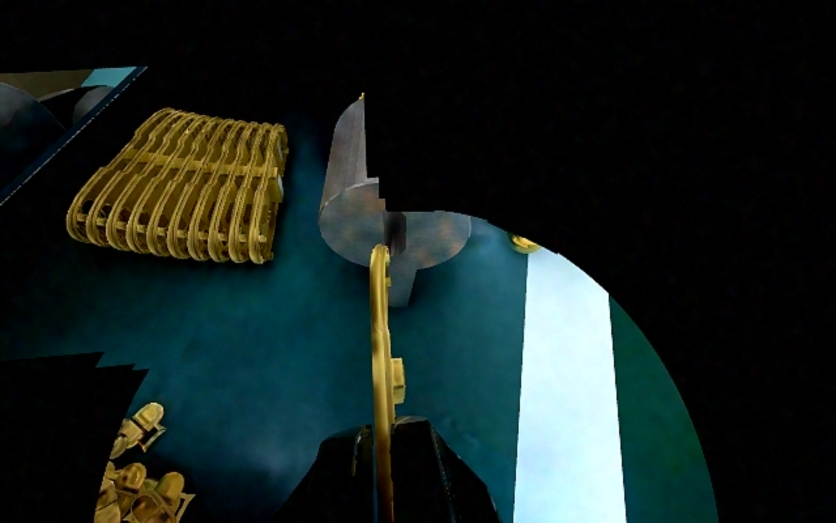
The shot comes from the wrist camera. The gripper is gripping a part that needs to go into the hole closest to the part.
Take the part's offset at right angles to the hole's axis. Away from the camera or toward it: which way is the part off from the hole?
toward

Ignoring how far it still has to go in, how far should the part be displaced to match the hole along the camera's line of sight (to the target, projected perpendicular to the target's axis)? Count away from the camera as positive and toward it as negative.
+8.3 mm

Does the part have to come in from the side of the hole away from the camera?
No

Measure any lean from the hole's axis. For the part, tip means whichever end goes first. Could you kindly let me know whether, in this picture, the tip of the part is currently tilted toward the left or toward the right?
The tip is tilted toward the left.

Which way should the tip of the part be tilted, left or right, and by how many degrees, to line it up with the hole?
Right, 6 degrees

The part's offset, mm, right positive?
-5.1 mm
